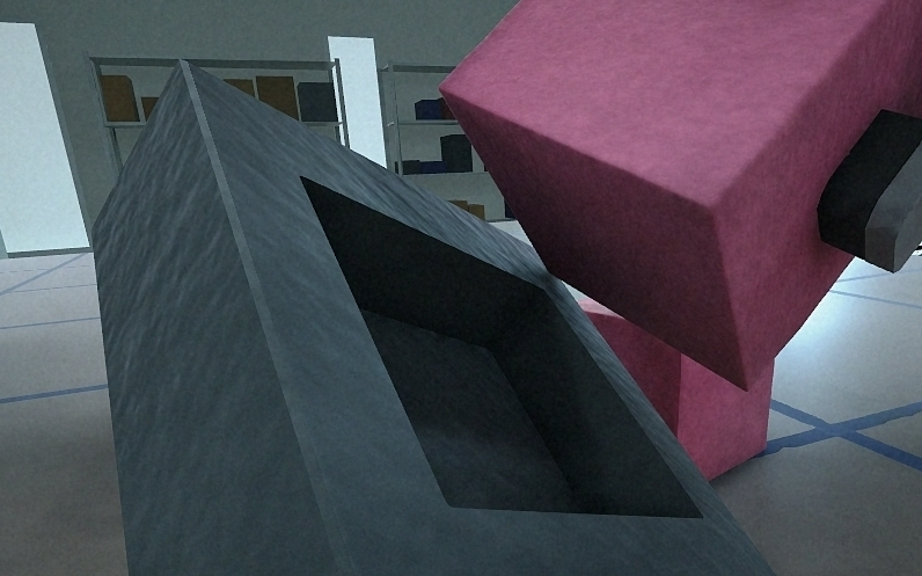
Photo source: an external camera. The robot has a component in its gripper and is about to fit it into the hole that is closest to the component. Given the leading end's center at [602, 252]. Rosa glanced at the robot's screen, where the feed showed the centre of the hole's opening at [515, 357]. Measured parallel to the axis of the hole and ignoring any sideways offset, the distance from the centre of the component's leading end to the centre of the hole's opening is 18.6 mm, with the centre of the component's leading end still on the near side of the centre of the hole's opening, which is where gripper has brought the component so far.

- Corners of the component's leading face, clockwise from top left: [434, 88], [717, 209], [746, 394], [546, 274]
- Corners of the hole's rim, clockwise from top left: [298, 174], [544, 288], [704, 517], [449, 515]
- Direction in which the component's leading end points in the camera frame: [-0.64, 0.76, -0.11]
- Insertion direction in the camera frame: [-0.64, 0.67, 0.37]
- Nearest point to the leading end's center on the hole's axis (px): [591, 276]
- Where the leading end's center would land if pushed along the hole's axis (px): [538, 321]
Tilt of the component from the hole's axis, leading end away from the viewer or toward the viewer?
Toward
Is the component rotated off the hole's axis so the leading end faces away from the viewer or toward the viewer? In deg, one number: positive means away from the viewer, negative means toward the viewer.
-28
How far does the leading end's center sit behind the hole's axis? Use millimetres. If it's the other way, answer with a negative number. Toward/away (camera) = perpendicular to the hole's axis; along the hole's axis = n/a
23
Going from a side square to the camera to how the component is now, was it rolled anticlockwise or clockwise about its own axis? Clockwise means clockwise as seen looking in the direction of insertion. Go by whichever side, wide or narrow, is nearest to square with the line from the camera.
Clockwise
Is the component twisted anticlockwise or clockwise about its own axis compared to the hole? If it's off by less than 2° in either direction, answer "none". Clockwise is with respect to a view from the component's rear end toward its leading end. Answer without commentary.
Anticlockwise
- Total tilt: 28°
